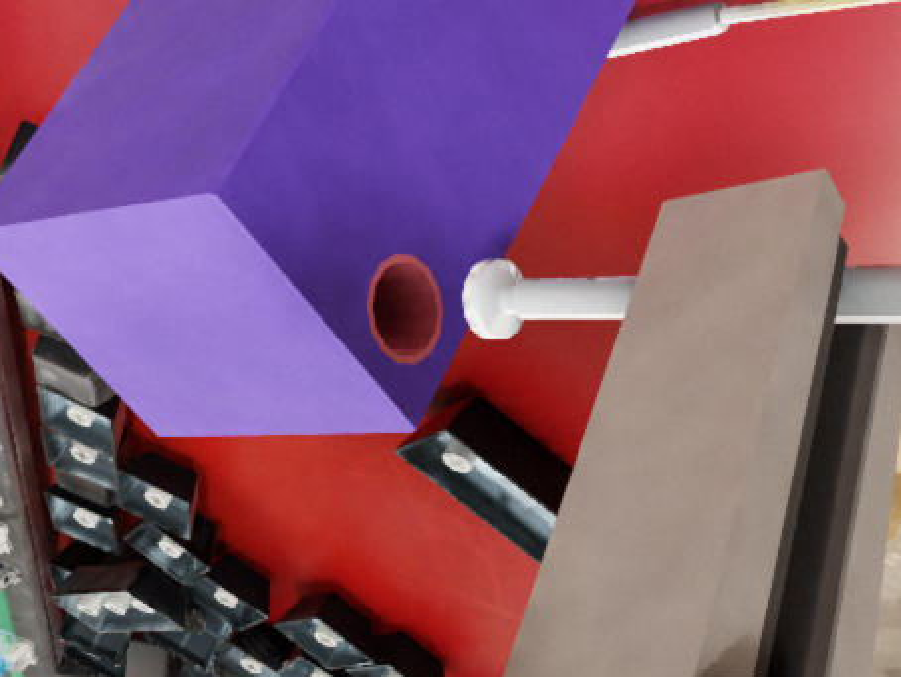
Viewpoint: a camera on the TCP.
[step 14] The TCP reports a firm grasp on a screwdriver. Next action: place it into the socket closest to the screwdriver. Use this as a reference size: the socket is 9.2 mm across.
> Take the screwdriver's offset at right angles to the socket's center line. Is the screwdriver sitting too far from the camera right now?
No
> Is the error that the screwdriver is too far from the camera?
No
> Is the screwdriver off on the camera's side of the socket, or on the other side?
the camera's side
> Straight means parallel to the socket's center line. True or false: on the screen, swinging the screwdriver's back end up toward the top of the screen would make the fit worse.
False
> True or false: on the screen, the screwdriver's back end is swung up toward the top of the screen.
False
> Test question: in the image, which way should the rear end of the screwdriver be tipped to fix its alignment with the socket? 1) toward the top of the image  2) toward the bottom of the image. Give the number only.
1
